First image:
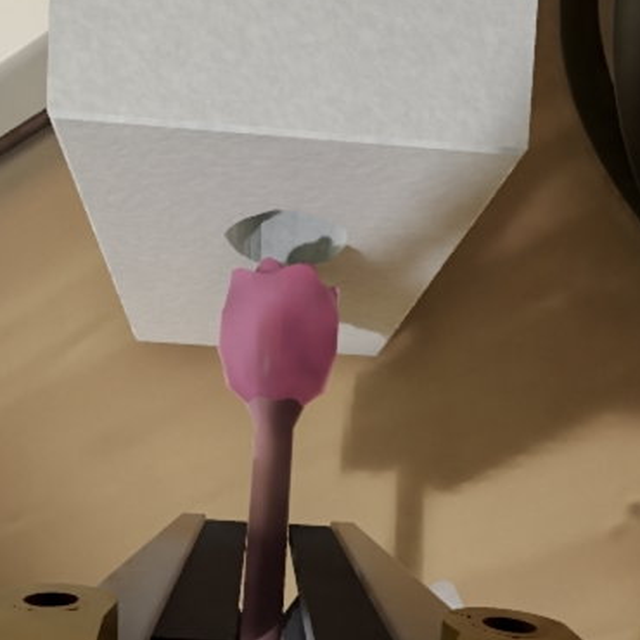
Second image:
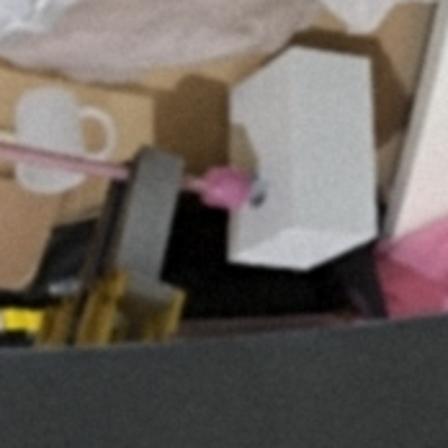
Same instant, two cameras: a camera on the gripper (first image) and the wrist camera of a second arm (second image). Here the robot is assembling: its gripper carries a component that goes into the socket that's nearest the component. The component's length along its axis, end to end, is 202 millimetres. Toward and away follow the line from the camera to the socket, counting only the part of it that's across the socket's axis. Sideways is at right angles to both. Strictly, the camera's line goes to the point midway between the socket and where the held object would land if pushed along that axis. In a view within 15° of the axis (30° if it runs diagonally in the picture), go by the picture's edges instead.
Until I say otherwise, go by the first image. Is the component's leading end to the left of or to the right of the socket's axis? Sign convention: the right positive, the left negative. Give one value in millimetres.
0
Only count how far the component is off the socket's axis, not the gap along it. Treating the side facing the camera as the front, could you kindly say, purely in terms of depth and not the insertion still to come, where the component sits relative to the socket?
In front of it
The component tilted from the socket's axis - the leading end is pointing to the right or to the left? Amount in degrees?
right, 1°
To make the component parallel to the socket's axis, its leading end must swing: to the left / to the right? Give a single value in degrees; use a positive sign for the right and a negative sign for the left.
-1
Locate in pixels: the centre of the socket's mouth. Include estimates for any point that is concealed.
(286, 240)
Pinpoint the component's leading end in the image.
(283, 272)
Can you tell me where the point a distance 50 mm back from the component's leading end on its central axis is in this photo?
(265, 566)
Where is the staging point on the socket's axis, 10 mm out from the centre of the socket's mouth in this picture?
(283, 299)
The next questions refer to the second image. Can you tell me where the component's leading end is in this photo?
(246, 191)
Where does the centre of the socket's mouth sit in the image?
(257, 187)
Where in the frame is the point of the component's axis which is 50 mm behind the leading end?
(152, 177)
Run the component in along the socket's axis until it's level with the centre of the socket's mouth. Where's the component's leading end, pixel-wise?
(258, 193)
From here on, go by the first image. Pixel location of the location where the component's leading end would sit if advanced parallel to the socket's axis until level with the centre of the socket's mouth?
(285, 232)
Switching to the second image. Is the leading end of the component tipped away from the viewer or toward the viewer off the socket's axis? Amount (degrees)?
away, 1°
